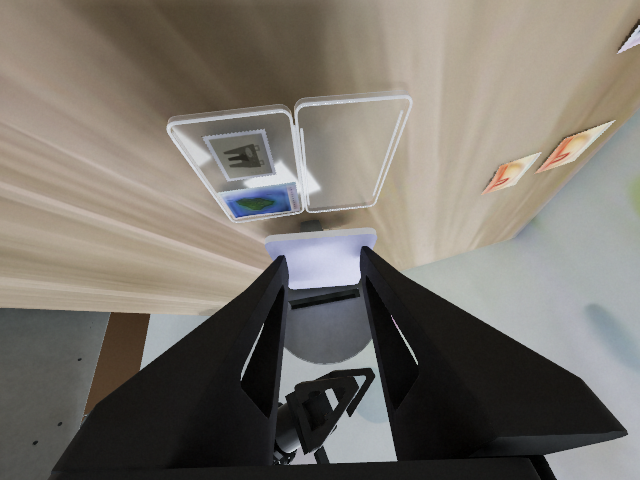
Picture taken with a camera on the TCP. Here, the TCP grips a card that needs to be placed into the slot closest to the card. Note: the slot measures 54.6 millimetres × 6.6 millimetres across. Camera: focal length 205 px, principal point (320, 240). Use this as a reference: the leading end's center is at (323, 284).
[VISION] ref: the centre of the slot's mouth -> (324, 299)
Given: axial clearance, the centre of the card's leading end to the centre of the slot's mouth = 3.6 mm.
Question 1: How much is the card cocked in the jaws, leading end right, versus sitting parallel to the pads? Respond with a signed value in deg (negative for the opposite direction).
0
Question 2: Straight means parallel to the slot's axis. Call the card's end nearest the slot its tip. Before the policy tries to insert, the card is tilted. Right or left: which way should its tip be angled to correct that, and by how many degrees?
Left, 2 degrees
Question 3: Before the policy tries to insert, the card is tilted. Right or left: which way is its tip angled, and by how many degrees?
Right, 2 degrees
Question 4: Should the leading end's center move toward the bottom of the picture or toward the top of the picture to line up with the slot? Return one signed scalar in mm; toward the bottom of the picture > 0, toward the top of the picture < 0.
9.9
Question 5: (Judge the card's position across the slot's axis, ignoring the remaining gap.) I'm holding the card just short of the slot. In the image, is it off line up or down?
up
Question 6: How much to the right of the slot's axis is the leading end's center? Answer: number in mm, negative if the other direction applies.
-0.3
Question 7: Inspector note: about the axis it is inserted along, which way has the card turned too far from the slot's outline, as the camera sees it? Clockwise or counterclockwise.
clockwise
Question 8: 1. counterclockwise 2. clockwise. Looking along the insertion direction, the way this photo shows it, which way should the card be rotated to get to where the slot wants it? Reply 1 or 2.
1
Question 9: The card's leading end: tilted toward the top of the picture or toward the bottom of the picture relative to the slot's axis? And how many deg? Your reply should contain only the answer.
down, 1°
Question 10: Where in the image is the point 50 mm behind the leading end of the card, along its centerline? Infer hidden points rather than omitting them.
(322, 258)
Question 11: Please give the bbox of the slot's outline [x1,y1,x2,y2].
[287, 288, 360, 310]
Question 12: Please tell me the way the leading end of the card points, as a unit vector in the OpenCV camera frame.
[0.04, 0.48, 0.87]
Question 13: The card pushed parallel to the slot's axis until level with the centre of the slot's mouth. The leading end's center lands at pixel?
(323, 286)
